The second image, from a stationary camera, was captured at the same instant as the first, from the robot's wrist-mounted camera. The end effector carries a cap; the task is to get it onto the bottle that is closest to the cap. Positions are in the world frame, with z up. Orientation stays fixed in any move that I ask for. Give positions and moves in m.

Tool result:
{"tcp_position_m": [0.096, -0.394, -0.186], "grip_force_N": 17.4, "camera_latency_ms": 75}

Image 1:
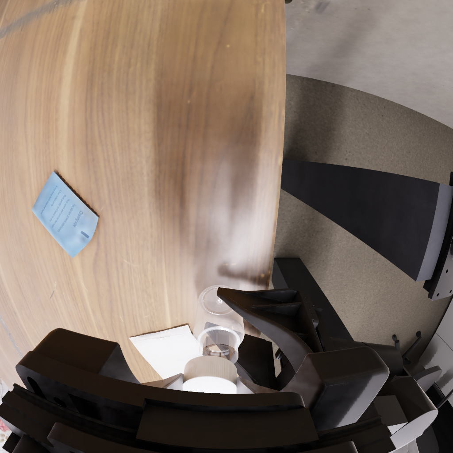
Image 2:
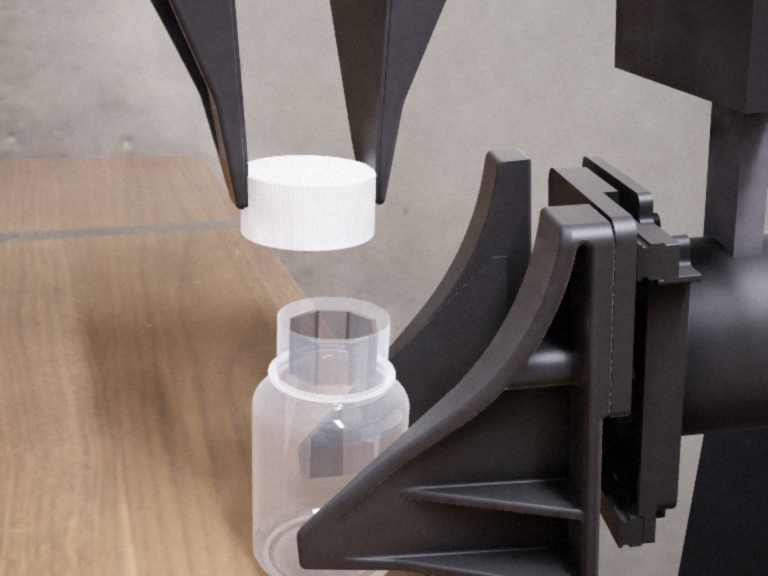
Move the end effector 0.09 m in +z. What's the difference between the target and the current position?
[0.000, 0.000, 0.090]
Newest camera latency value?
75 ms
